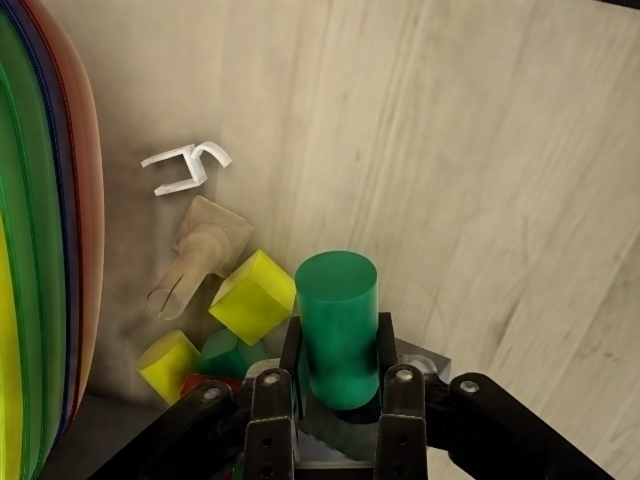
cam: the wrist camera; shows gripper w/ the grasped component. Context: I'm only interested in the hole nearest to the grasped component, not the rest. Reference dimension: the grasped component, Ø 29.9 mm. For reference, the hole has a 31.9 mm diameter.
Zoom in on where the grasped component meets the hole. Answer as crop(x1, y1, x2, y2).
crop(240, 180, 510, 450)
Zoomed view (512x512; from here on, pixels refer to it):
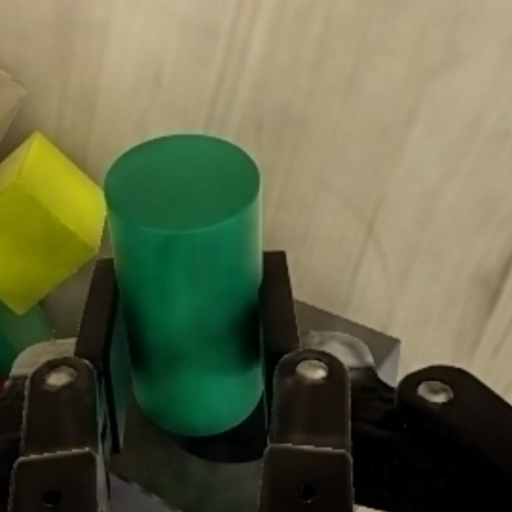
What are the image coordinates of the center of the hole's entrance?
(227, 407)
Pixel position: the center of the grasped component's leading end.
(198, 379)
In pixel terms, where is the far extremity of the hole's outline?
(226, 360)
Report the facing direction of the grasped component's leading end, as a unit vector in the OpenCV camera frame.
[0.09, 0.83, 0.56]
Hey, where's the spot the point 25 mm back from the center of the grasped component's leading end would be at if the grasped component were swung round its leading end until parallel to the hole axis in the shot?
(197, 289)
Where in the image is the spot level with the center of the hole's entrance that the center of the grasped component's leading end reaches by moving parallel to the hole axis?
(198, 394)
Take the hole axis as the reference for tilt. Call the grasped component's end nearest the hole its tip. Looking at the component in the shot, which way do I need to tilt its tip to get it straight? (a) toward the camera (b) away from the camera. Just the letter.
a
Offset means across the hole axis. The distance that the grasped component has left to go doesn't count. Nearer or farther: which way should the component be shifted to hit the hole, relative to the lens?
Nearer
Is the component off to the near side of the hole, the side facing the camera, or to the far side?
far
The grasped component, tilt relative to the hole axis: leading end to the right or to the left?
Right
